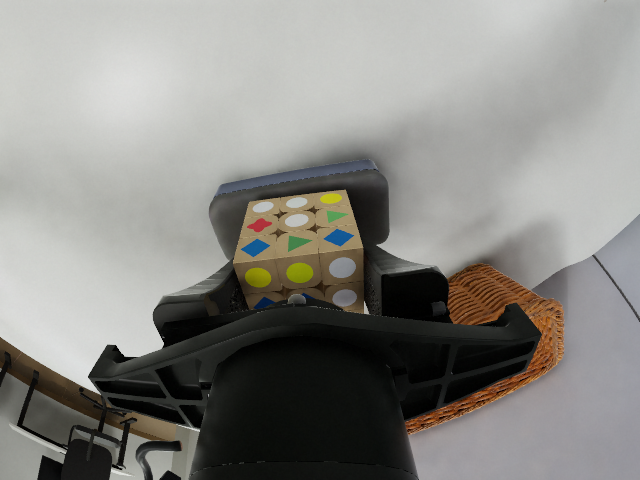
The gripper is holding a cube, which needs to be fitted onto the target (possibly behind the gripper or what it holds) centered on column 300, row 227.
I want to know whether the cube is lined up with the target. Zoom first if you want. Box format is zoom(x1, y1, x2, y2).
zoom(140, 100, 420, 380)
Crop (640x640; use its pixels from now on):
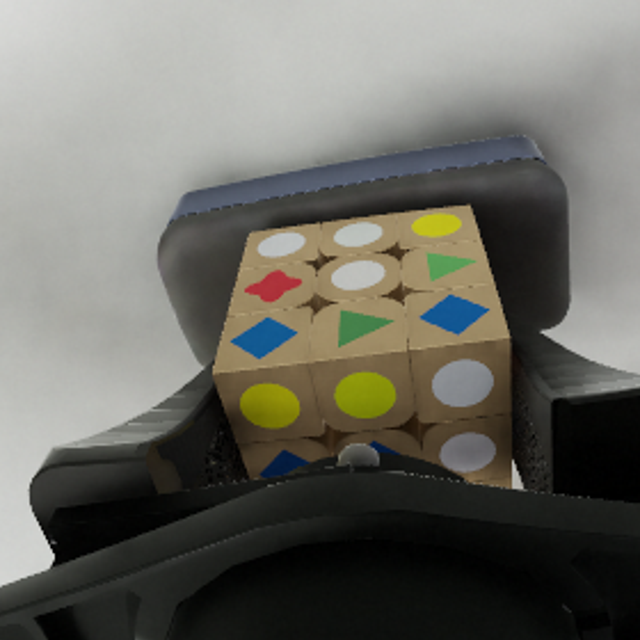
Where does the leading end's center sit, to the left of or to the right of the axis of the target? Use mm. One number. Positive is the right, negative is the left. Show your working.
Leading end at [373, 310], target at [367, 291]
Gap along the axis ≈ 5.6 mm
Pushed straight on, it lands at [372, 297]
Its miss has a component of 4.9 px to the right
Scale that way ≈ 3.67 px/mm
Offset = 4.9 / 3.67 = 1.3 mm
So: +1.3
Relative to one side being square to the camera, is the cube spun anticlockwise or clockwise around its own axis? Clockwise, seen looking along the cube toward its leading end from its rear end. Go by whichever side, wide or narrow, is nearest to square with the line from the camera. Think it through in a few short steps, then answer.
Across its leading end, its midline runs from [271, 322] to [476, 297]
Square to the camera, that would run from [269, 311] to [476, 308]
So it's rolled about 7° anticlockwise
So: Anticlockwise
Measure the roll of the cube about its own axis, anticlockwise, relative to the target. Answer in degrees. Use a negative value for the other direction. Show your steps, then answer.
Across its leading end, its midline runs from [271, 322] to [476, 297]
Matched to the target, that would run from [273, 326] to [476, 293]
So it's rolled about 3° clockwise
So: -3
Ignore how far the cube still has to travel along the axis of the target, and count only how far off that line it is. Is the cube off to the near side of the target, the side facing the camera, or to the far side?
far
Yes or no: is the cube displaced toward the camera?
No
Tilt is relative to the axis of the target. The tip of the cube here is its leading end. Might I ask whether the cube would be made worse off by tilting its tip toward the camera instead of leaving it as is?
No
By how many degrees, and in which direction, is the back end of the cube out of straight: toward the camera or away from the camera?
5°, toward the camera
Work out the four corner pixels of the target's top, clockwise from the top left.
[147, 251], [563, 177], [567, 328], [208, 385]
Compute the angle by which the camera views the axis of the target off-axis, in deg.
37°
